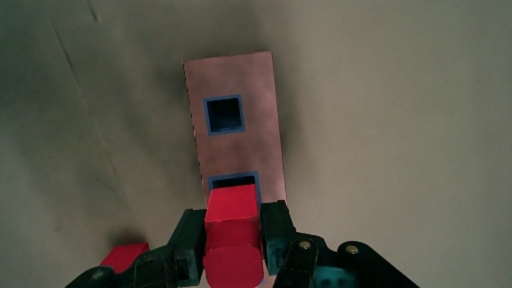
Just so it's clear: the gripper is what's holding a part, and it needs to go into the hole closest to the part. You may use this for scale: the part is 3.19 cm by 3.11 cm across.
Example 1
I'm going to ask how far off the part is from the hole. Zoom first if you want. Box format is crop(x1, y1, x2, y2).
crop(140, 138, 290, 288)
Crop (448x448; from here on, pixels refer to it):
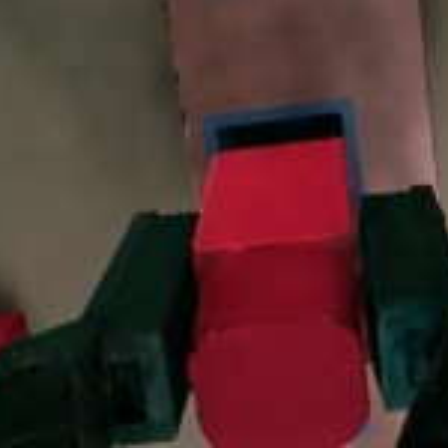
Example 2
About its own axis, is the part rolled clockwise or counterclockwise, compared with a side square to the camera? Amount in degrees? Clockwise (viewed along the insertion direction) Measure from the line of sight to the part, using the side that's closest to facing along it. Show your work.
Across its leading end, its midline runs from [224, 210] to [351, 195]
Square to the camera, that would run from [223, 201] to [351, 204]
So it's rolled about 9° counterclockwise
So: 9° counterclockwise
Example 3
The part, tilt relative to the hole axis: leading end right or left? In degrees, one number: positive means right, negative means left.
-2
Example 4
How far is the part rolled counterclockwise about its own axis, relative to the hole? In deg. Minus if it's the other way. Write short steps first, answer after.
Across its leading end, its midline runs from [224, 210] to [351, 195]
Matched to the hole, that would run from [224, 210] to [351, 194]
So it's rolled about 0°
So: 0
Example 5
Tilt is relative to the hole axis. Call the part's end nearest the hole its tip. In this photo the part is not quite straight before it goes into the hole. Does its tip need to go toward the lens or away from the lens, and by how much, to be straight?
Away from the lens, 7°
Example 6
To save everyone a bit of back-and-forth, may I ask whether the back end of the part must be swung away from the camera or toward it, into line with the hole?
Toward
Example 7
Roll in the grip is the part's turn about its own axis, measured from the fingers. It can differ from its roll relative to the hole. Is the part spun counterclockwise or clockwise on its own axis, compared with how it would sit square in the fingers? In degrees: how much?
1° counterclockwise
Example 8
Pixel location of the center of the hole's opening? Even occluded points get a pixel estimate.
[286, 180]
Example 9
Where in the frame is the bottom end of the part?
[287, 202]
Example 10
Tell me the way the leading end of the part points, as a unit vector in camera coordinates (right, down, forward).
[-0.05, -0.31, 0.95]
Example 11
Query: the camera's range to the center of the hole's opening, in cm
19.9 cm
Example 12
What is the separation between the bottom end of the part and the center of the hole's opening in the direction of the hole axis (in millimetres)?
13.1
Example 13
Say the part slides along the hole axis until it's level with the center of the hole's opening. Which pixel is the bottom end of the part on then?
[289, 181]
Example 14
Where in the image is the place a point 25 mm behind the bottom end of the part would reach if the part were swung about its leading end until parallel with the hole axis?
[283, 253]
